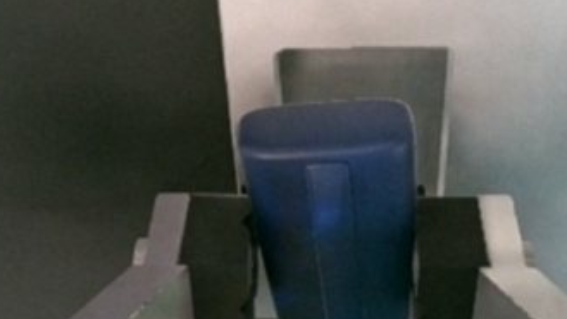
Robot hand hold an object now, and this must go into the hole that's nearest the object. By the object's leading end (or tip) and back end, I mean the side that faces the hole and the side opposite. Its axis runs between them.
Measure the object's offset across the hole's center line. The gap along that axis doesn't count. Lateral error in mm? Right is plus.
-4.5 mm

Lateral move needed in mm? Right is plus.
4.5 mm

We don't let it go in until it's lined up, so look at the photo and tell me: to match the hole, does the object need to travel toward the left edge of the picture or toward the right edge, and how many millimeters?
Toward the right edge, 4.5 mm

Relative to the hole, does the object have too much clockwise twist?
No.

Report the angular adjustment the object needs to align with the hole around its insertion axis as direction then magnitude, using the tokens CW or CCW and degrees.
CW 4

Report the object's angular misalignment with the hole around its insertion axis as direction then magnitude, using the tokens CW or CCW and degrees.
CCW 4

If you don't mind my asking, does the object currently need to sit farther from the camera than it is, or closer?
closer

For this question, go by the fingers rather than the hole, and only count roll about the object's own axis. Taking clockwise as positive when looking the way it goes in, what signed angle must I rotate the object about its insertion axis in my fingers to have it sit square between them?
6°

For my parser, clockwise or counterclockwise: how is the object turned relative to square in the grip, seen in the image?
counterclockwise

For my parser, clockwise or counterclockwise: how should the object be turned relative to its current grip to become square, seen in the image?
clockwise
